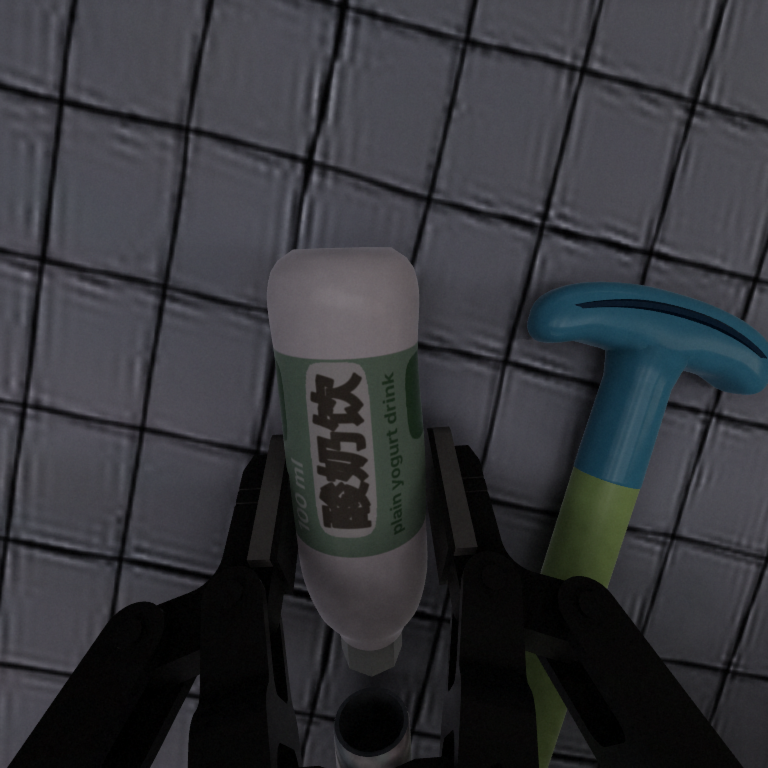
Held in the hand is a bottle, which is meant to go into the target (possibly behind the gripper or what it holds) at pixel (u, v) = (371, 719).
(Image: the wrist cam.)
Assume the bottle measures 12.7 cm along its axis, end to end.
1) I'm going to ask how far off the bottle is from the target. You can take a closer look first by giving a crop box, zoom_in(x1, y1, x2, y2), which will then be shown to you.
zoom_in(170, 308, 630, 768)
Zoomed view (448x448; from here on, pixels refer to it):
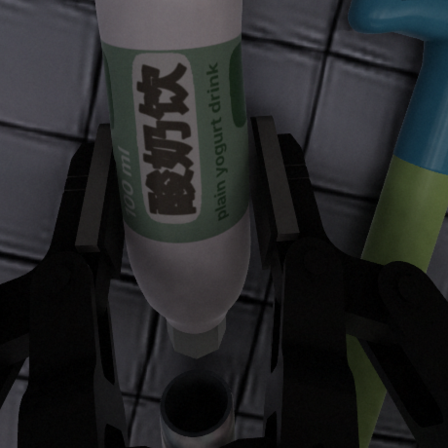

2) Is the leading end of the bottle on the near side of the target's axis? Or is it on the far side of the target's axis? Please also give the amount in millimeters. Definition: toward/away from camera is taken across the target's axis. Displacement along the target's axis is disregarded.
Far side, 4.3 mm

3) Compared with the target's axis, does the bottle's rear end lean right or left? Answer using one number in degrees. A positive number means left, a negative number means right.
0

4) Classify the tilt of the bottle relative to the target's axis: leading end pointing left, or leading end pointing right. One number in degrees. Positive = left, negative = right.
0

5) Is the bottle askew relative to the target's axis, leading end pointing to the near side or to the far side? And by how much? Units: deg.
Far side, 12 degrees

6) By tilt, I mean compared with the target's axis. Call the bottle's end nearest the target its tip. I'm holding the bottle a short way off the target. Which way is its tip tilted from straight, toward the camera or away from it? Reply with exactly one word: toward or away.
away

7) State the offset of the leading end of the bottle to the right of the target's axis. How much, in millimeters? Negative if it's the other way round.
2.2

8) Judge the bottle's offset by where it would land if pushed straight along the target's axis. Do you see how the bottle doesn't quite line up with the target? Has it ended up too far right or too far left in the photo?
It's ended up too far right.

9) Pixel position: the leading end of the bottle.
(196, 329)

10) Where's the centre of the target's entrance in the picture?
(196, 400)

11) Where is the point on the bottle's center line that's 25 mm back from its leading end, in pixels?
(192, 272)

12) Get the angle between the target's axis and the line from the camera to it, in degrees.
44 degrees

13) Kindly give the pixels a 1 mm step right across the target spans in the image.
3.0

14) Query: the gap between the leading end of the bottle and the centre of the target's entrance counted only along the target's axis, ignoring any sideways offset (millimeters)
22.3 mm

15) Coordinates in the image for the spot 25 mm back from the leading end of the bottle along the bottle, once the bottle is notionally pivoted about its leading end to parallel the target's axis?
(191, 261)

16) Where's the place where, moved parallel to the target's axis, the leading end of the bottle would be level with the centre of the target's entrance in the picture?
(201, 388)
